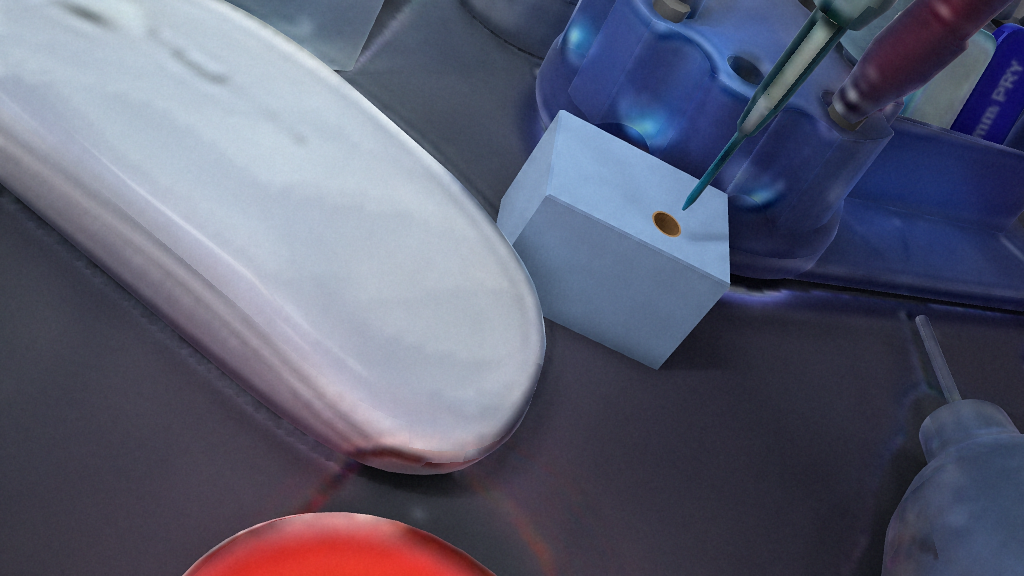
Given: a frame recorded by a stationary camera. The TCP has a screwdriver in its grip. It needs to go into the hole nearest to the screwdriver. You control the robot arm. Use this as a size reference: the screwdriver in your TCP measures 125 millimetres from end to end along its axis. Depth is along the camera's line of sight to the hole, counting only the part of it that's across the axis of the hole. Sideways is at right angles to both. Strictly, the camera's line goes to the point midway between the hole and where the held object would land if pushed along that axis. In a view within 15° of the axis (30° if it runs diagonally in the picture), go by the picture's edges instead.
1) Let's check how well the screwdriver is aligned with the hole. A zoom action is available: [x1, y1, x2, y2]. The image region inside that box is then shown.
[620, 80, 830, 290]
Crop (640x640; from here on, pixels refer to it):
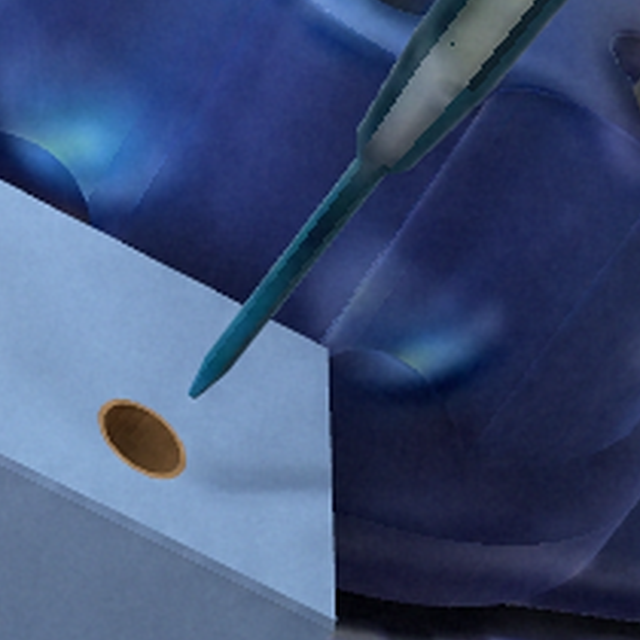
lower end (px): (192, 395)
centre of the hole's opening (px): (142, 438)
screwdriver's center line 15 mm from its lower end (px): (343, 199)
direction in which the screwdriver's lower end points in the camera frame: [-0.46, 0.66, 0.59]
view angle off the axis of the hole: 59°
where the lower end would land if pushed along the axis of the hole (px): (131, 471)
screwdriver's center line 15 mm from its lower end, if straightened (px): (344, 203)
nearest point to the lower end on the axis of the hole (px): (202, 362)
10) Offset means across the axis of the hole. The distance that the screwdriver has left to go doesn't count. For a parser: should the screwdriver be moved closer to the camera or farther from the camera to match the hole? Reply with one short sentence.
It should be moved farther from the camera.
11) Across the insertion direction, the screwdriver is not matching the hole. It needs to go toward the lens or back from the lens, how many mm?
Back from the lens, 3.6 mm.
